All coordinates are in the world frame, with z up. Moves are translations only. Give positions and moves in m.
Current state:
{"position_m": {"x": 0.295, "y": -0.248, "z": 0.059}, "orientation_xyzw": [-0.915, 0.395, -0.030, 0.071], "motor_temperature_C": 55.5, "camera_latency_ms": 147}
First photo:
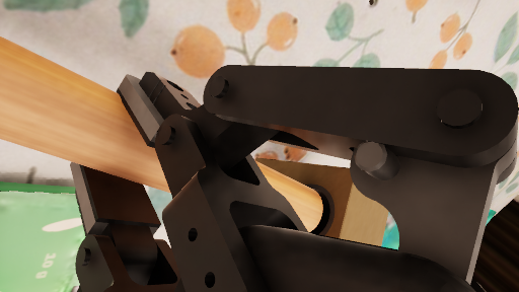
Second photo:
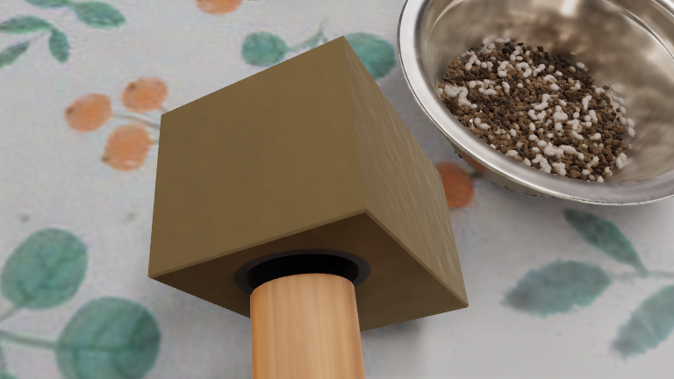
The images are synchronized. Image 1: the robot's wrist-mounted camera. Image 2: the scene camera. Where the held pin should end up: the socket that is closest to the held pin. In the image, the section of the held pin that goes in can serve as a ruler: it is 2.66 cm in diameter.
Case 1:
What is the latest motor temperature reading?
55.5 C
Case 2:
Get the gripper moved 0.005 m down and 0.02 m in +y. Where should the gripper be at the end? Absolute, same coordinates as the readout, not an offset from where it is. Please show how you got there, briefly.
Now at {"x": 0.295, "y": -0.248, "z": 0.059}
Move by {"x": 0.000, "y": 0.020, "z": -0.005}
x: 0.295 + 0.000 = 0.295
y: -0.248 + 0.020 = -0.228
z: 0.059 - 0.005 = 0.054
Answer: {"x": 0.295, "y": -0.228, "z": 0.054}
